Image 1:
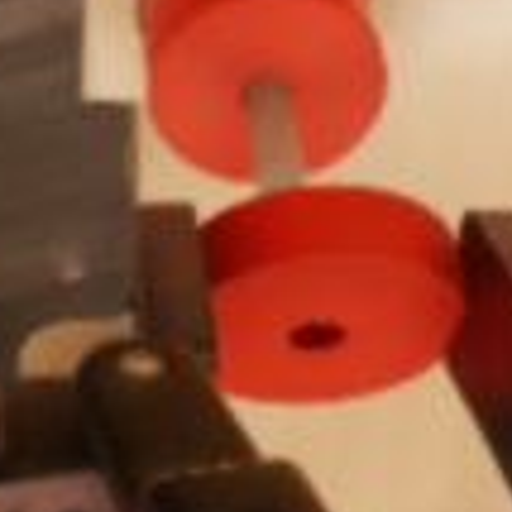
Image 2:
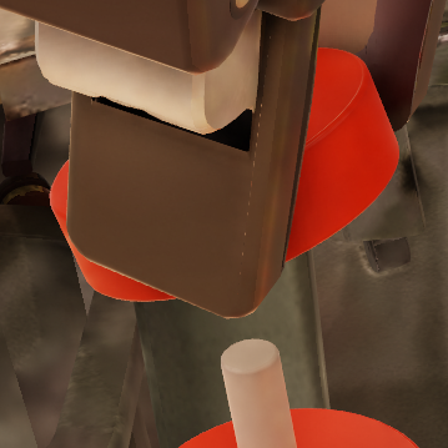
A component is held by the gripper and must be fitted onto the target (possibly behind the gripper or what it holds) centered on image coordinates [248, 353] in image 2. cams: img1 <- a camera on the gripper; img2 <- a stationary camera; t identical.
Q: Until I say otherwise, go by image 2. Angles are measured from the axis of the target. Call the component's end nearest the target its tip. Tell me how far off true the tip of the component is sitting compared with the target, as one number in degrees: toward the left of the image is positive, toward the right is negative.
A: -12°
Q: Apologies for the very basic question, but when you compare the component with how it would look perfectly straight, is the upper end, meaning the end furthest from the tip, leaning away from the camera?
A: Yes
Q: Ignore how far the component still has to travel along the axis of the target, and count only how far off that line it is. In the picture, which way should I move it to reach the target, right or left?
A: left
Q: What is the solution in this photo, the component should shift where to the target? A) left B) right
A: A
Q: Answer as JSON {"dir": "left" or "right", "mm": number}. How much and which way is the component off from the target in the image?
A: {"dir": "right", "mm": 2.0}
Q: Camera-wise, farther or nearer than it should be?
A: Nearer
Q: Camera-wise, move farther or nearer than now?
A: Farther
